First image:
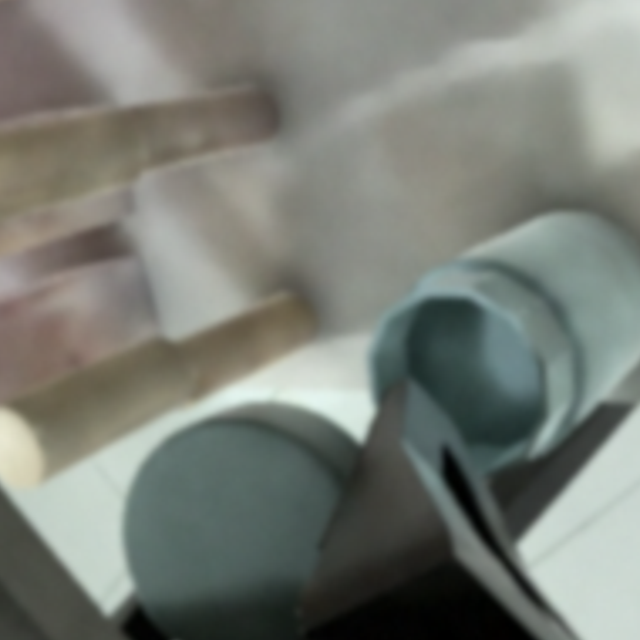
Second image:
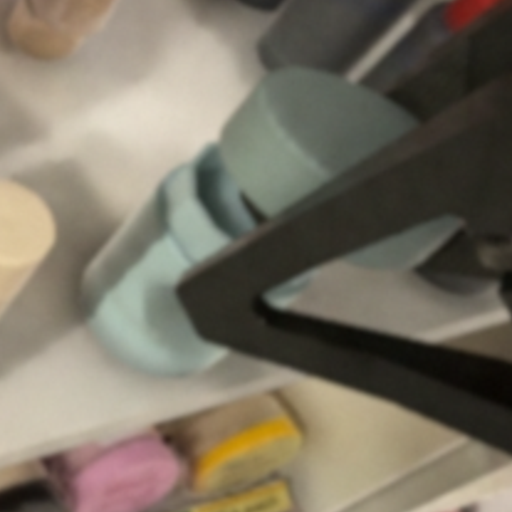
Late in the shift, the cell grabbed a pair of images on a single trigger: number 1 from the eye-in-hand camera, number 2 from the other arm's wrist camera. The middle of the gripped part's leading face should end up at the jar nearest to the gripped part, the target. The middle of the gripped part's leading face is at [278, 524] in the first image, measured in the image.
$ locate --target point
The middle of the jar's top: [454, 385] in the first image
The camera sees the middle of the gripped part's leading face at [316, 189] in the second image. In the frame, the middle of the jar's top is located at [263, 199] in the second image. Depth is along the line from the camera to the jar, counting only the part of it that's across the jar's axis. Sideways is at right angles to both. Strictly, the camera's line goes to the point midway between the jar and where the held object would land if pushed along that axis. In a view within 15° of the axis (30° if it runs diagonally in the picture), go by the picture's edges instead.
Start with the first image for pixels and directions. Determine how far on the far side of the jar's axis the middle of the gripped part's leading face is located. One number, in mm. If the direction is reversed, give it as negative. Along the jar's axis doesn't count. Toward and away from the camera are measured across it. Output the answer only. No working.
21.5

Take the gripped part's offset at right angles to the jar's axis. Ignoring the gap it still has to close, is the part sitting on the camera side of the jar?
No

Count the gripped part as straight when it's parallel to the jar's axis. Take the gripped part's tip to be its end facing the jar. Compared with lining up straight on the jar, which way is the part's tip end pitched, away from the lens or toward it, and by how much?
Away from the lens, 16°

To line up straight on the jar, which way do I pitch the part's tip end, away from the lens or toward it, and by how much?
Toward the lens, 16°

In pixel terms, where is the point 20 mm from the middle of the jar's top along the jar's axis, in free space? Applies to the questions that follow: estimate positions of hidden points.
[400, 424]

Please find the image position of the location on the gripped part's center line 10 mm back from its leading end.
[254, 543]

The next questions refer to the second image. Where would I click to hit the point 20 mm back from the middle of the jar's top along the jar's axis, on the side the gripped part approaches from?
[307, 156]

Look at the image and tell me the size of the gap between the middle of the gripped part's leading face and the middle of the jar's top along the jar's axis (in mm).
34.3

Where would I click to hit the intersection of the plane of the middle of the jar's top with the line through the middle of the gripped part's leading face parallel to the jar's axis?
[236, 263]

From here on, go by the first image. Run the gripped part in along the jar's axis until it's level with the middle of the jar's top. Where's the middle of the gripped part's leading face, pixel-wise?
[380, 449]
